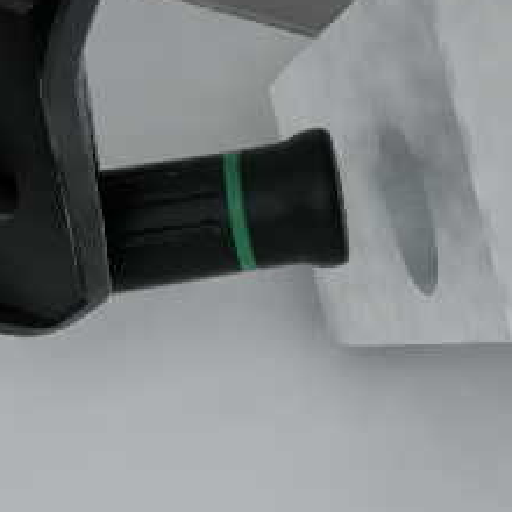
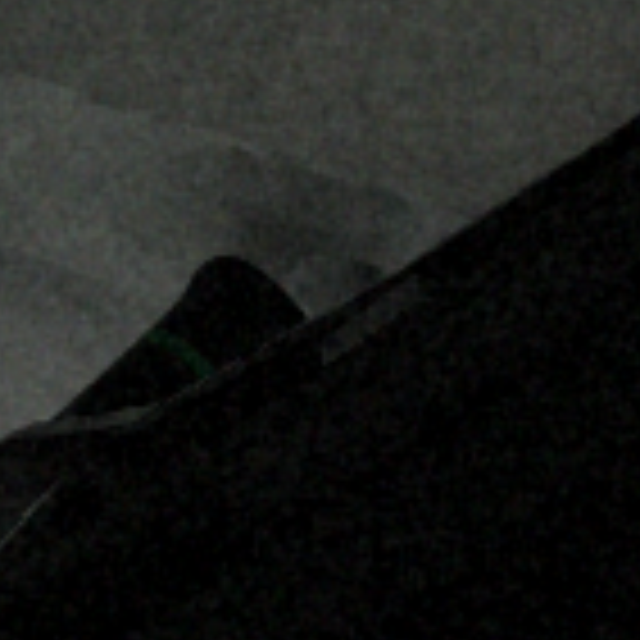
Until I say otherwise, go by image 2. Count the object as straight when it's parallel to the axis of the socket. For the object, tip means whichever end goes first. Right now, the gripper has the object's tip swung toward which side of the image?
Right
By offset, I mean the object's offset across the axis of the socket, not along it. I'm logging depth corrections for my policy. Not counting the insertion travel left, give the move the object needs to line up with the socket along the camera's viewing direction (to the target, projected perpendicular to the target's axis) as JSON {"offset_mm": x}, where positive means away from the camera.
{"offset_mm": -0.9}
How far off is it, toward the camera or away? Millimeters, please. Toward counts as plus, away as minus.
-0.9 mm
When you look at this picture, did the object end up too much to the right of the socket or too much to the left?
left
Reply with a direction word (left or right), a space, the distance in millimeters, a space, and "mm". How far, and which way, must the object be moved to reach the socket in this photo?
right 11.0 mm
